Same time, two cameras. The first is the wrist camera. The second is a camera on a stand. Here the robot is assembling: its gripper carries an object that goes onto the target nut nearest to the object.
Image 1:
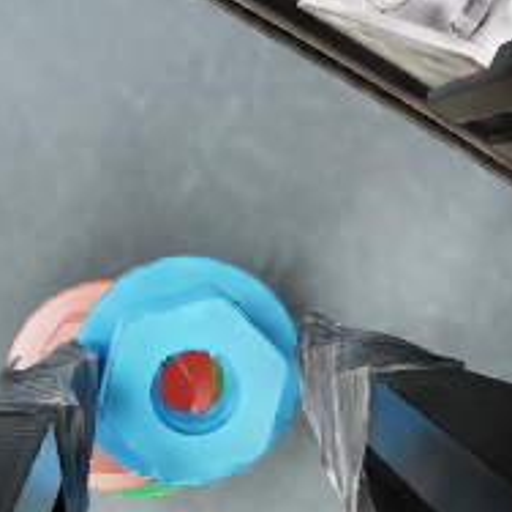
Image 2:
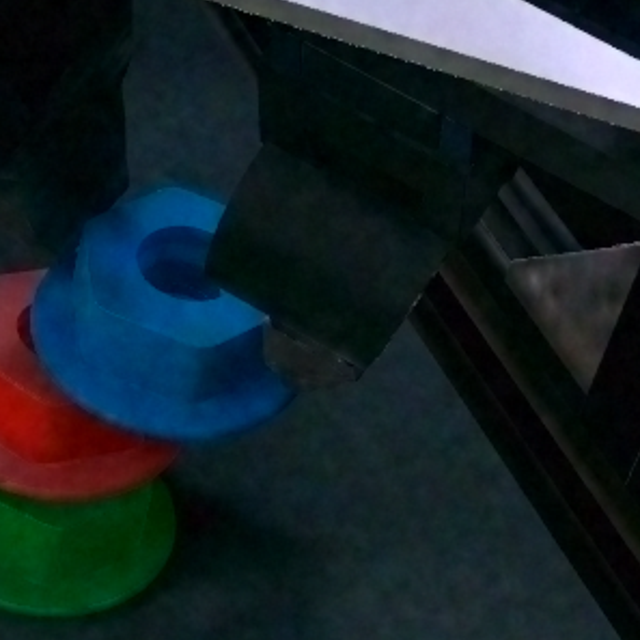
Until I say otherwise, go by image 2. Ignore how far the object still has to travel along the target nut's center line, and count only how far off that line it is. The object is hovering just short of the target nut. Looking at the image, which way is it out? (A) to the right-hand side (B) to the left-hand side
A

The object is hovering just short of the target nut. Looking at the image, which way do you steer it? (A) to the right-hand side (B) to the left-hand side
B

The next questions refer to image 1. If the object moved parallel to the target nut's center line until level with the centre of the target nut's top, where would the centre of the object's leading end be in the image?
x=185, y=366

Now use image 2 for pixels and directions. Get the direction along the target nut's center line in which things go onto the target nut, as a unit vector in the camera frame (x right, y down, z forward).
[-0.25, 0.74, 0.63]

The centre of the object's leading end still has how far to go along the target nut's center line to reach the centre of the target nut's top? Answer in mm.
4.1 mm

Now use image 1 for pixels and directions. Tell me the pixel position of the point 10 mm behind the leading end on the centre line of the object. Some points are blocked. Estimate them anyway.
x=193, y=386

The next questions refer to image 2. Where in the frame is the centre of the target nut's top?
x=67, y=330

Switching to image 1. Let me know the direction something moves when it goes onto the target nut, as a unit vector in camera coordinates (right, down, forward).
[0.02, -0.09, 1.00]

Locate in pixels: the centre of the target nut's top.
x=109, y=398

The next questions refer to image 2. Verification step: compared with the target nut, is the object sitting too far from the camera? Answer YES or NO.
NO

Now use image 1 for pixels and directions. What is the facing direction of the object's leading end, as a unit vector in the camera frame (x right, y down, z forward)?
[-0.01, -0.16, 0.99]

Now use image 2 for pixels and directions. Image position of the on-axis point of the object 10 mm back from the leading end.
x=185, y=279

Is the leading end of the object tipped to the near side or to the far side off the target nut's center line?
far side

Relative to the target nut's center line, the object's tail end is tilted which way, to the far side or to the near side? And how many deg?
near side, 4°

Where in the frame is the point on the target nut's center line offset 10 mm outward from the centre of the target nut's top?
x=80, y=269

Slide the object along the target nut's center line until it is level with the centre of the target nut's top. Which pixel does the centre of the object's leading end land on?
x=165, y=361

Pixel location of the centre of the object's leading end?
x=171, y=336

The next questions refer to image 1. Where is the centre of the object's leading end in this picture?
x=186, y=370

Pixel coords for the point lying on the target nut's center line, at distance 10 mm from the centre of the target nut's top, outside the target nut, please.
x=108, y=411

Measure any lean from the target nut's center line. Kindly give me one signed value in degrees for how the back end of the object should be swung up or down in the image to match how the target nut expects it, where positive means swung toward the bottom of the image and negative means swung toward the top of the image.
-4°

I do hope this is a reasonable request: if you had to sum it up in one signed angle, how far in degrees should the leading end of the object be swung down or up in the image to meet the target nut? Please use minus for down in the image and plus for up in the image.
-4°
